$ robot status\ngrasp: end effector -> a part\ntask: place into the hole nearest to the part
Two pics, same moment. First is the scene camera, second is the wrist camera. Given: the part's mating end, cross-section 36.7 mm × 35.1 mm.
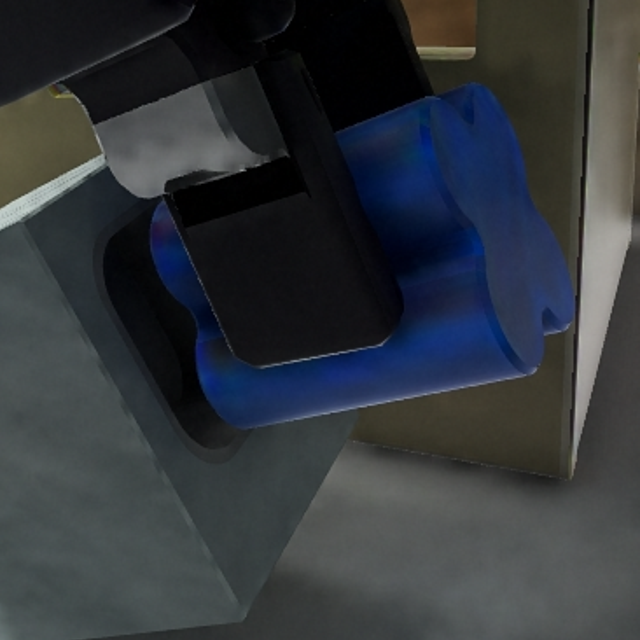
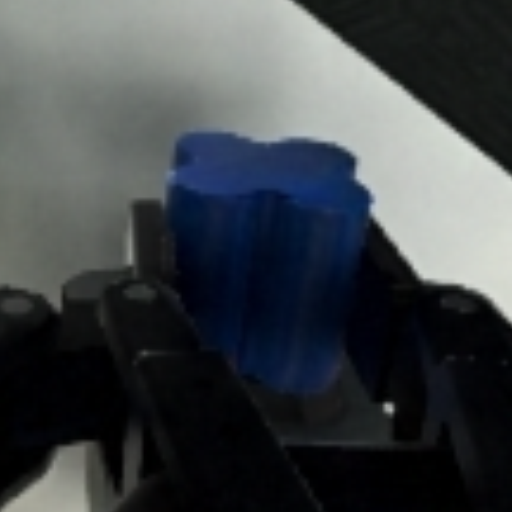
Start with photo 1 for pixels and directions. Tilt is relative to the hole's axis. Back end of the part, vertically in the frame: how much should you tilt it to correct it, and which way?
3.6°, up
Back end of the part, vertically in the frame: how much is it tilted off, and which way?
3.6°, down
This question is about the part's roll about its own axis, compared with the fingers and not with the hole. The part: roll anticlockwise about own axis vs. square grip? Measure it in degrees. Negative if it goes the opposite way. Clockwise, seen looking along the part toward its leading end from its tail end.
-7.4
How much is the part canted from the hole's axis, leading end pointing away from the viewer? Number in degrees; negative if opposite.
-0.8
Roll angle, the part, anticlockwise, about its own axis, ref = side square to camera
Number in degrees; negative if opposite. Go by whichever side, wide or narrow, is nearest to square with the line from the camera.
6.7
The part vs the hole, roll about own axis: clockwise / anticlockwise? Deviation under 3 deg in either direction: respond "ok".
Clockwise
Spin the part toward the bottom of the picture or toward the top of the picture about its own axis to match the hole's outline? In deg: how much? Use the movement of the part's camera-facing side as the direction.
Down, 9.6 deg
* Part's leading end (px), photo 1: (233, 296)
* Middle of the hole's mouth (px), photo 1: (198, 311)
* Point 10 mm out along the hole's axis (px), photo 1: (253, 291)
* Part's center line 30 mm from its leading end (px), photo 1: (430, 240)
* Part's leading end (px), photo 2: (242, 340)
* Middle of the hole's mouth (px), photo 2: (239, 364)
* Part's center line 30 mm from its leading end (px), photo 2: (259, 211)
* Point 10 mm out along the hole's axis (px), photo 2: (244, 326)
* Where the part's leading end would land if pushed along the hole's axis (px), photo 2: (239, 365)
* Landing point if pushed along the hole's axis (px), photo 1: (198, 309)
